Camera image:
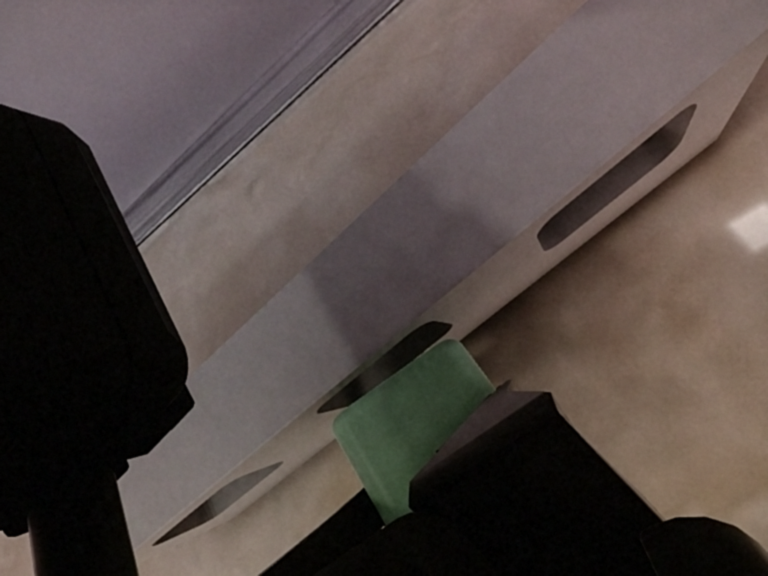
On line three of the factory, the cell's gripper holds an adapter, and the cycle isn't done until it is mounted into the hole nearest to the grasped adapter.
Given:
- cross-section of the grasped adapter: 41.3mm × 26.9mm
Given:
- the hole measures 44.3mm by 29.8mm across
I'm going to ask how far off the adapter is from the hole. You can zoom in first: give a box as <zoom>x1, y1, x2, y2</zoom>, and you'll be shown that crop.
<zoom>260, 190, 530, 460</zoom>
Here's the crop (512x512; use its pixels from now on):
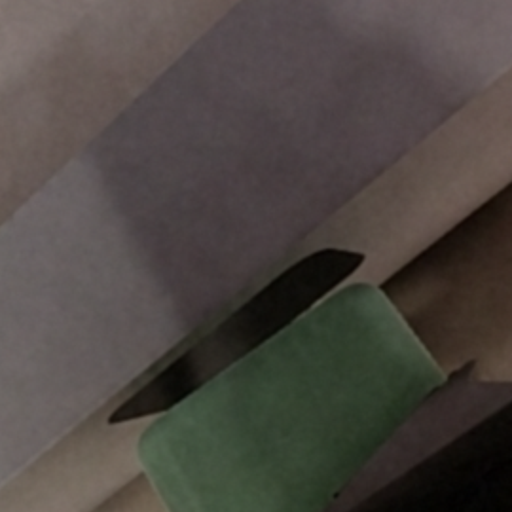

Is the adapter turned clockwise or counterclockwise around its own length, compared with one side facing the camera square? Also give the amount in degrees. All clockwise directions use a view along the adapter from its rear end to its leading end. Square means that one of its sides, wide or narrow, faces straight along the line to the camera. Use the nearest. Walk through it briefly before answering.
Across its leading end, its midline runs from (148, 440) to (367, 285)
Square to the camera, that would run from (145, 440) to (367, 288)
So it's rolled about 5° counterclockwise
So: 5 degrees counterclockwise

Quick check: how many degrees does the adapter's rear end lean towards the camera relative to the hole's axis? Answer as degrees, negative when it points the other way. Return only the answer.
0

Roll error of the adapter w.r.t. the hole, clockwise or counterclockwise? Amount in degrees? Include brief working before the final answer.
Across its leading end, its midline runs from (148, 440) to (367, 285)
Matched to the hole, that would run from (163, 438) to (360, 281)
So it's rolled about 16° clockwise
So: 16 degrees clockwise

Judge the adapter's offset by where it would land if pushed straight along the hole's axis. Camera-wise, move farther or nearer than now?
Farther

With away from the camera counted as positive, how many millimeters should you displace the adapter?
5.7 mm
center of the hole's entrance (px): (241, 337)
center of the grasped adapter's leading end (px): (258, 363)
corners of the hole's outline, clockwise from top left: (91, 429), (315, 245), (374, 255), (185, 406)
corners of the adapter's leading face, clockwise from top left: (121, 438), (362, 268), (371, 300), (171, 442)
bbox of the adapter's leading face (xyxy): [121, 268, 371, 442]
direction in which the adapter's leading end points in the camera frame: [-0.54, -0.76, 0.36]
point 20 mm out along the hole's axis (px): (314, 447)
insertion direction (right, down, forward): [-0.54, -0.76, 0.35]
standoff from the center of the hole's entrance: 5.9 mm
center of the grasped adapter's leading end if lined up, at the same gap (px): (261, 368)
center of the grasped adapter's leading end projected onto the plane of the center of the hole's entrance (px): (237, 330)
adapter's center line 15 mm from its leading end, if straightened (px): (316, 450)
